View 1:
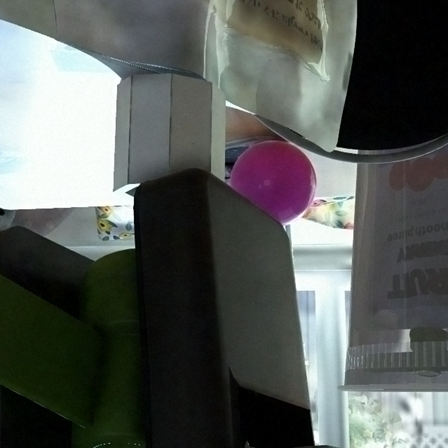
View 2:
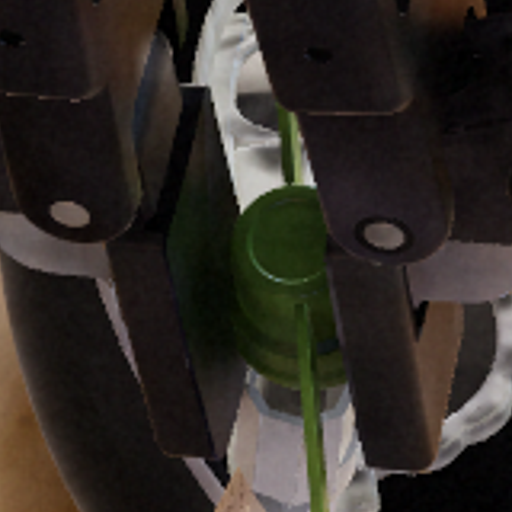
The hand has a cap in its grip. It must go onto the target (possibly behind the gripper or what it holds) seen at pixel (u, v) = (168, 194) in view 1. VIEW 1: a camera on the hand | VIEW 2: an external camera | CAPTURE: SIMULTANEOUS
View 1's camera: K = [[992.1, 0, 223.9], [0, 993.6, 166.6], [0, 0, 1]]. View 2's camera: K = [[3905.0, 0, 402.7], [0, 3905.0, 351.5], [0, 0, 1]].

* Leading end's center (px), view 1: (164, 290)
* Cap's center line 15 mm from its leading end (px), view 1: (140, 416)
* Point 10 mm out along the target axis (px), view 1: (167, 282)
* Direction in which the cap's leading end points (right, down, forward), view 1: [0.12, -0.78, 0.61]
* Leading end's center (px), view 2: (314, 311)
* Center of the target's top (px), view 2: (299, 384)
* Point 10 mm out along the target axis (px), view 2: (307, 318)
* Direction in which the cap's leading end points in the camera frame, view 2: [0.07, 0.35, 0.93]
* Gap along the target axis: 10.8 mm
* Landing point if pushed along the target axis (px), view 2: (306, 382)
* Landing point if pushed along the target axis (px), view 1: (166, 195)

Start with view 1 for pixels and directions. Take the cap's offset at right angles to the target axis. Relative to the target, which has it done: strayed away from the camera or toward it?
away

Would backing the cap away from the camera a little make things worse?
Yes

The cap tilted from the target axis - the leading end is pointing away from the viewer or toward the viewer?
Away

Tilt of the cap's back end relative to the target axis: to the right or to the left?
Left

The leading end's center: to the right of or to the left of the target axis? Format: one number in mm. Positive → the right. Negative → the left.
-0.3
